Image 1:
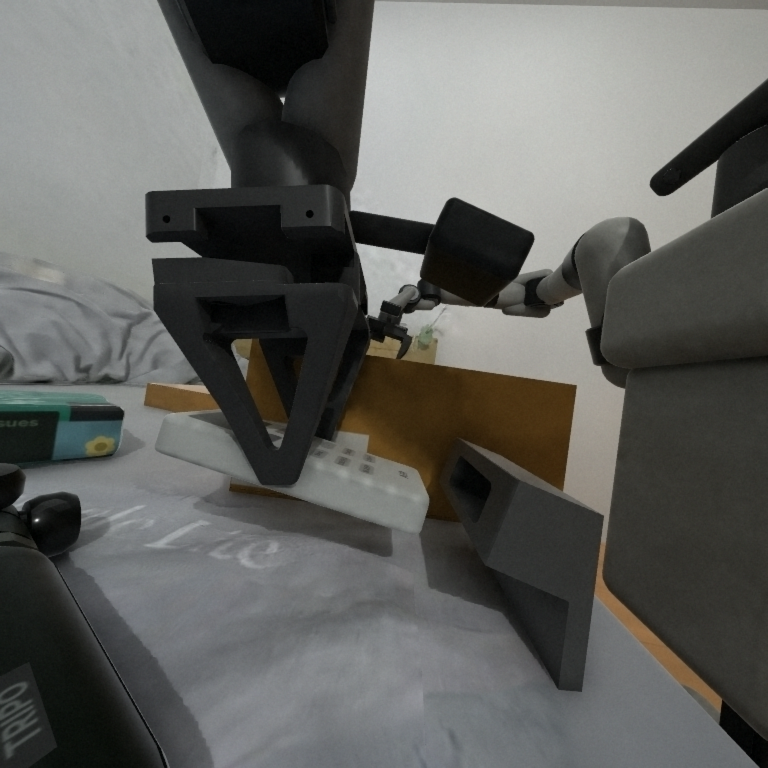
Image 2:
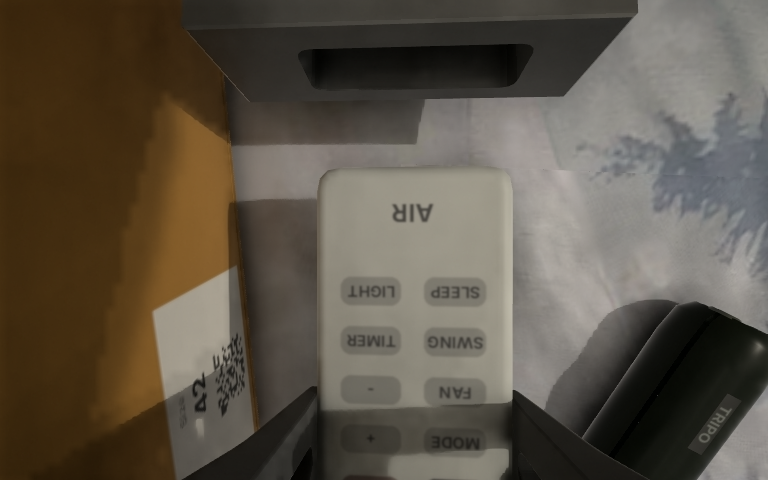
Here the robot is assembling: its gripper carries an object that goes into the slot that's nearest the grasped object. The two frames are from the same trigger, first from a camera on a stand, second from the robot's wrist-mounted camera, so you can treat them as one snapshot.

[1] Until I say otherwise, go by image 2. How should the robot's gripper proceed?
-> Tilt the object's rear end 5° nearer to the camera, pivoting on its leading end. Move the object 15 mm nearer to the camera. Then push it straight in.
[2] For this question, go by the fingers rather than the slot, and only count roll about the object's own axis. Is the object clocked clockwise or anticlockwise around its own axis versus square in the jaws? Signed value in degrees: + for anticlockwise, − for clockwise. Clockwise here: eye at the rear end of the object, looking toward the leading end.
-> +2
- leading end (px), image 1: (420, 498)
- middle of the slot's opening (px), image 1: (466, 483)
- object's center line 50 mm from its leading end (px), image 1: (324, 467)
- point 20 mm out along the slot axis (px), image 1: (429, 467)
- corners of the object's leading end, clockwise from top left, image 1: (419, 469), (432, 499), (421, 537), (411, 496)
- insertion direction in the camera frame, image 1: [0.92, 0.39, -0.02]
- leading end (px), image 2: (413, 170)
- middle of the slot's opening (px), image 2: (413, 70)
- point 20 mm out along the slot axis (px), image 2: (413, 158)
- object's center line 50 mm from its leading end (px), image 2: (413, 366)
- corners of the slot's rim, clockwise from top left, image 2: (293, 49), (538, 43), (513, 87), (314, 91)
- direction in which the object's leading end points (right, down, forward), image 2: [0.00, -1.00, 0.00]
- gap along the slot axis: 18 mm
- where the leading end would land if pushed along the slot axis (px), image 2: (413, 100)
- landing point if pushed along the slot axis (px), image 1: (454, 512)
